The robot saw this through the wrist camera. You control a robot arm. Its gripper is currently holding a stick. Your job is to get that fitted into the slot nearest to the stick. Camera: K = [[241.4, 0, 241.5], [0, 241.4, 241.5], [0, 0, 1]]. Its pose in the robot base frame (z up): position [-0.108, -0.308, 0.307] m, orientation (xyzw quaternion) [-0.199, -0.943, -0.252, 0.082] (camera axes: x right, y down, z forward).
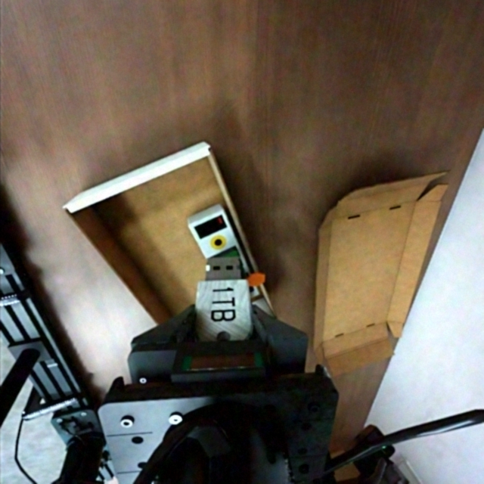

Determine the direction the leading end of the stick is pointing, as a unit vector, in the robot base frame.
[-0.23, -0.09, -0.97]
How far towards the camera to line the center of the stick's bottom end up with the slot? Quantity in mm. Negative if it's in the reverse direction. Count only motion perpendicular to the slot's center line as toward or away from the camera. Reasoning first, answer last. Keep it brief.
Leading end at (223, 261), slot at (210, 227)
Gap along the axis ≈ 93.5 mm
Pushed straight in, it lands at (210, 227)
Its miss has a component of 0.0 px away from the camera
Scale that way ≈ 0.65 px/mm
Offset = 0.0 / 0.65 = 0.0 mm
Answer: 0.0
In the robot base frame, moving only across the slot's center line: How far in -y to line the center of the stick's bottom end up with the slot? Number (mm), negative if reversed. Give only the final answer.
0.0
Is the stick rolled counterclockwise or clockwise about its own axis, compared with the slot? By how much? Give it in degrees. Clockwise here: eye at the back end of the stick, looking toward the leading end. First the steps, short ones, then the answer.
Across its leading end, its midline runs from (207, 261) to (238, 260)
Matched to the slot, that would run from (208, 265) to (237, 256)
So it's rolled about 20° clockwise
Answer: Clockwise, 20°
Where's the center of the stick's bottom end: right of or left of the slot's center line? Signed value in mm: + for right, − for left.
-0.3
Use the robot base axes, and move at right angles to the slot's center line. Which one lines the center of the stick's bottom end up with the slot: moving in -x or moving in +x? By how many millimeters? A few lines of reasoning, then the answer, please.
Move right ≈ 0.3 mm, along [-1.00, 0.09, 0.00]
Move away from the camera ≈ 0.0 mm, along [0.09, 1.00, 0.00]
x: 0.3 × -1.0 + 0.0 × 0.09 = -0.3 mm
Answer: -x, 0.3 mm
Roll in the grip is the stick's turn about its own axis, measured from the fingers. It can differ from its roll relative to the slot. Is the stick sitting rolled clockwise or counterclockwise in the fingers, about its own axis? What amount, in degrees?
0°
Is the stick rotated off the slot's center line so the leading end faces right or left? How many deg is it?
Right, 13°
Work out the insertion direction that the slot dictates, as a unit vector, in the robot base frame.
[0.00, 0.00, -1.00]
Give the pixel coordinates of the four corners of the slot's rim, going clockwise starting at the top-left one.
(195, 227), (221, 215), (225, 226), (200, 237)
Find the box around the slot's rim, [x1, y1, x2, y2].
[195, 215, 225, 237]
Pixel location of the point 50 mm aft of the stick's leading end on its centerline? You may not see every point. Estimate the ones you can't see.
(223, 297)
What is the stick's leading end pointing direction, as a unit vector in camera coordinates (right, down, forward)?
[-0.07, -0.59, 0.80]
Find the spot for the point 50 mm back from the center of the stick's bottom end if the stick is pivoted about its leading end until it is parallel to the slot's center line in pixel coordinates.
(233, 289)
